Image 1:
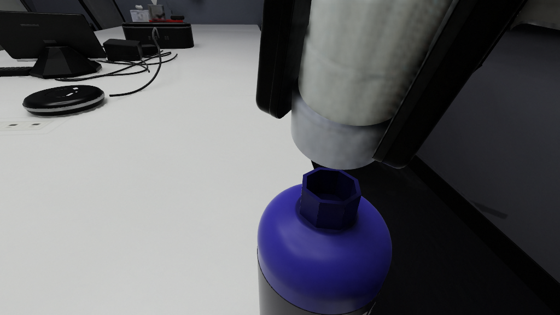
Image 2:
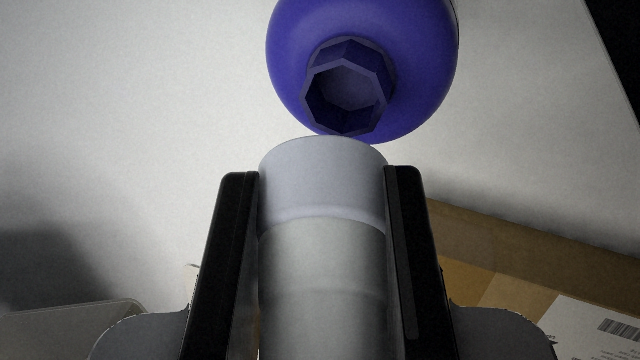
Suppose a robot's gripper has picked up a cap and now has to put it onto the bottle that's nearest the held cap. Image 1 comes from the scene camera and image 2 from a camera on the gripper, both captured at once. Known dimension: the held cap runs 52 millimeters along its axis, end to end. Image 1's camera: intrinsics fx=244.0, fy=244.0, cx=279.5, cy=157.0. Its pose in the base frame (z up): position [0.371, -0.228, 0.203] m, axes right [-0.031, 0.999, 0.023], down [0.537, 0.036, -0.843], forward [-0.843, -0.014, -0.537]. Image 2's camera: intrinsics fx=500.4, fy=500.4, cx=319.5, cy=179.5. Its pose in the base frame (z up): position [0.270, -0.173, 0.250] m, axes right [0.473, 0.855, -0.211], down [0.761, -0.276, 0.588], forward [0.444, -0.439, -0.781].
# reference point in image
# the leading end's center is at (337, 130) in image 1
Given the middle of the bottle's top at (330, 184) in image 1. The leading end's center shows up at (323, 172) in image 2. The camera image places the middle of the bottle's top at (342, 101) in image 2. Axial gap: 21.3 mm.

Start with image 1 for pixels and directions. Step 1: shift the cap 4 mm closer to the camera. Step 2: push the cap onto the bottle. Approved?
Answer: No. That move goes the wrong way. Swing the cap's tail end 4.9 degrees left and 24.4 degrees farther from the camera, pivoting on its leading end. Move the cap 4 mm farther from the camera. Then push it straight on.
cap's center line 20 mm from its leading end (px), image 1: (356, 65)
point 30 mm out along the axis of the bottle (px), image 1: (346, 93)
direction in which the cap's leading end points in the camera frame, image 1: [0.01, 0.54, 0.84]
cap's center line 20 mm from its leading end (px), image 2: (323, 272)
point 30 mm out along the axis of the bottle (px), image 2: (311, 182)
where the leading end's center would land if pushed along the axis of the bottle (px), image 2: (343, 117)
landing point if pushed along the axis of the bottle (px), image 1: (327, 191)
